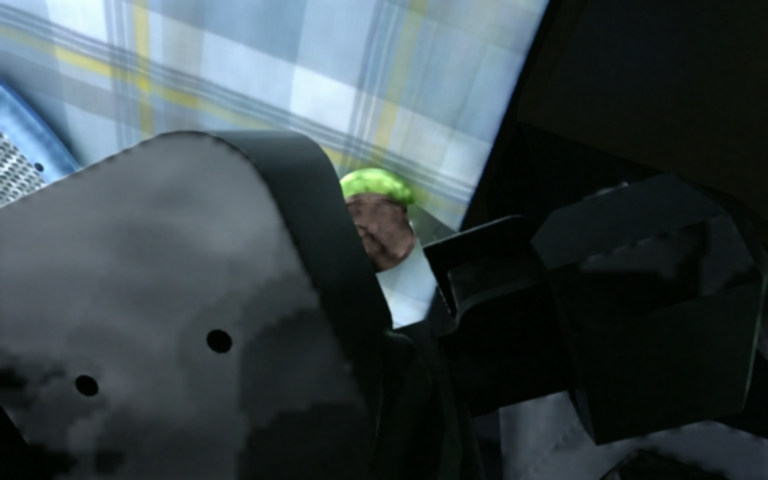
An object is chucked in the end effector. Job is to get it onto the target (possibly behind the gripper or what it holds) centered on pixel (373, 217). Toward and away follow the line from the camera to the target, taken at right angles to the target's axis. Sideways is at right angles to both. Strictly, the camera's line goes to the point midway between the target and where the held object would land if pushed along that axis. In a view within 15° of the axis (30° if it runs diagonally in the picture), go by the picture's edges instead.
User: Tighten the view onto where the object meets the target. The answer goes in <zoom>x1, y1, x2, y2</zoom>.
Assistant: <zoom>290, 140, 470, 320</zoom>
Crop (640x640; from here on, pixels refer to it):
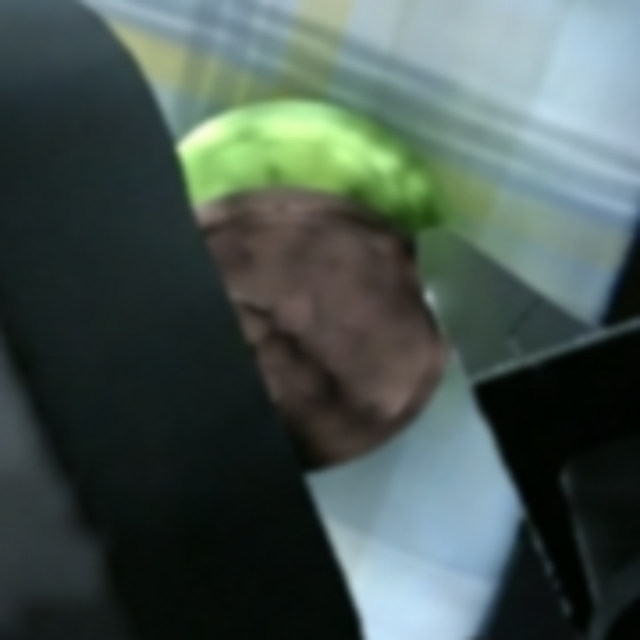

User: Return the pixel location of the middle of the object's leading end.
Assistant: (279, 325)

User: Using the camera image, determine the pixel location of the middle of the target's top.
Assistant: (295, 276)

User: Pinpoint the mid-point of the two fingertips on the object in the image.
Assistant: (261, 333)

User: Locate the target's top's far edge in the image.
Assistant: (240, 402)

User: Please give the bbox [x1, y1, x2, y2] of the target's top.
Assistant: [135, 118, 461, 417]

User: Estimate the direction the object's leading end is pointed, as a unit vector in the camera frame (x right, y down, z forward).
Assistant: [-0.01, -0.53, 0.85]

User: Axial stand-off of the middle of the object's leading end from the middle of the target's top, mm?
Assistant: 6.2 mm

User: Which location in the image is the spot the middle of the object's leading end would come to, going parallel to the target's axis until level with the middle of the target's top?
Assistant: (289, 302)

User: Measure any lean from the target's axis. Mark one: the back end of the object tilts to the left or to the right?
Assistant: right

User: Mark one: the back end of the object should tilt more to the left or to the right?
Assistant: left

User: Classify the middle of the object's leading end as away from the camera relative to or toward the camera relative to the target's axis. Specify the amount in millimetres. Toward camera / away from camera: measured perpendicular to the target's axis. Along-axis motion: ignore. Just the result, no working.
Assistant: Away, 4.0 mm
